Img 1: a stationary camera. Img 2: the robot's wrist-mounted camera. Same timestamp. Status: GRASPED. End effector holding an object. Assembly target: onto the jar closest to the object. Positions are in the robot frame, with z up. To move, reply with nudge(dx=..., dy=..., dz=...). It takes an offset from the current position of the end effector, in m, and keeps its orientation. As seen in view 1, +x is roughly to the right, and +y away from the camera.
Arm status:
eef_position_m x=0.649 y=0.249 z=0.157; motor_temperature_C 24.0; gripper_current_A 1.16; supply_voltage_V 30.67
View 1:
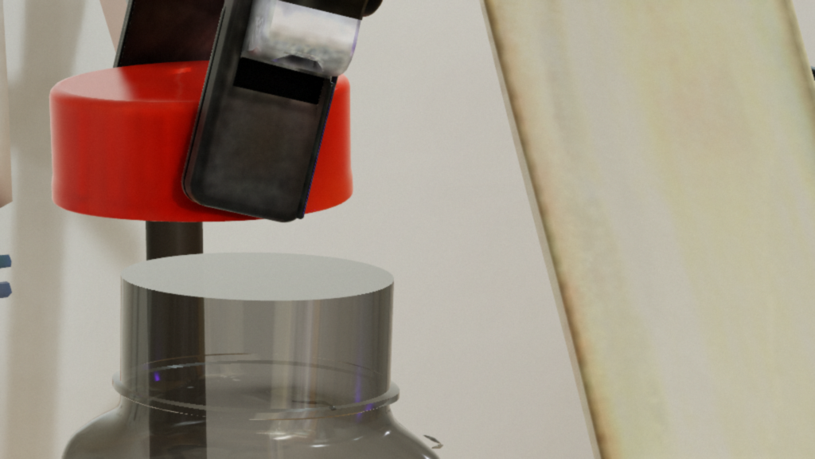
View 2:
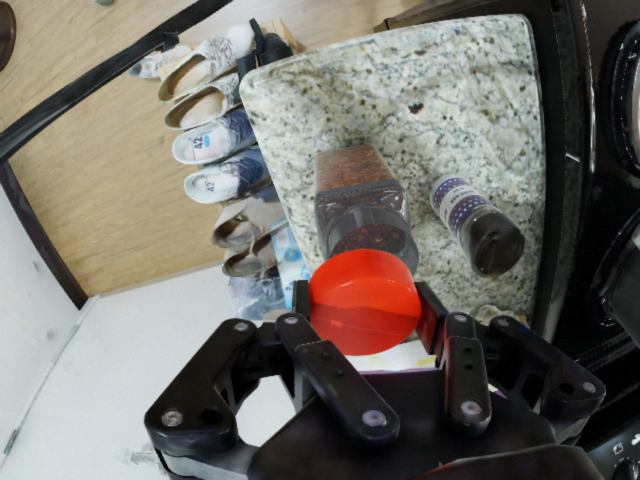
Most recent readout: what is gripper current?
1.16 A
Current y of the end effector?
0.249
